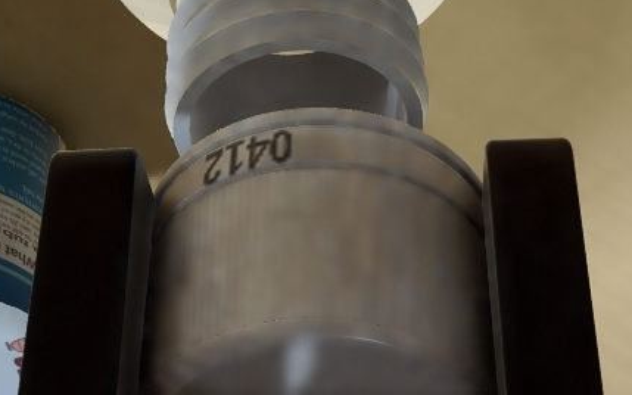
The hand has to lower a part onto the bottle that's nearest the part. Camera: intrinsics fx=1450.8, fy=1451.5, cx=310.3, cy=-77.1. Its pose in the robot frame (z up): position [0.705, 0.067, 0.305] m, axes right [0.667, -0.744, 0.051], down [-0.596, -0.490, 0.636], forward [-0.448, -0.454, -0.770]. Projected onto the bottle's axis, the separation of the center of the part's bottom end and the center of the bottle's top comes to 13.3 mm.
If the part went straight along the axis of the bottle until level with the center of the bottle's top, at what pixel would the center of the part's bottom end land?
(313, 128)

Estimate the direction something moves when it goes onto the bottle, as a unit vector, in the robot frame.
[0.00, 0.00, -1.00]

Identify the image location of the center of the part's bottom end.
(321, 235)

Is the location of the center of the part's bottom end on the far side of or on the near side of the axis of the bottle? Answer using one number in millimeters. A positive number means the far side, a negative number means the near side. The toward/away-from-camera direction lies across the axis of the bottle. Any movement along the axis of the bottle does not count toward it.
0

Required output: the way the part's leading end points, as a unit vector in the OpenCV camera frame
[0.02, -0.57, 0.82]

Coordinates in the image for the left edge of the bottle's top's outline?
(171, 137)

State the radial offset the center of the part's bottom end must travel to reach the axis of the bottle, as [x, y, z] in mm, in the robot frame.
[-0.9, 1.2, 0.0]

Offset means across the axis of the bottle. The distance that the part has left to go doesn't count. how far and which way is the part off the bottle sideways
1 mm right

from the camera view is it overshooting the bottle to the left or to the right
to the right

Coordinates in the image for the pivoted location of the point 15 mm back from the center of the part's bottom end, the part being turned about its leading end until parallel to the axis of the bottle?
(331, 377)

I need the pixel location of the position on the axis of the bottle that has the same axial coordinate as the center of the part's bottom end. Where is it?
(305, 235)

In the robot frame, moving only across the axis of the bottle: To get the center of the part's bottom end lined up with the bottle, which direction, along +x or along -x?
-x

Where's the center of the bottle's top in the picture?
(298, 128)

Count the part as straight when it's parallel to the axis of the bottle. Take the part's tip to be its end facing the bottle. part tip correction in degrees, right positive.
-4

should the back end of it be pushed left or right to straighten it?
right

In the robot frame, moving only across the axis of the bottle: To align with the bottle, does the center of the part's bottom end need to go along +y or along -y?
+y

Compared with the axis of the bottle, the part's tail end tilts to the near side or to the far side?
Near side
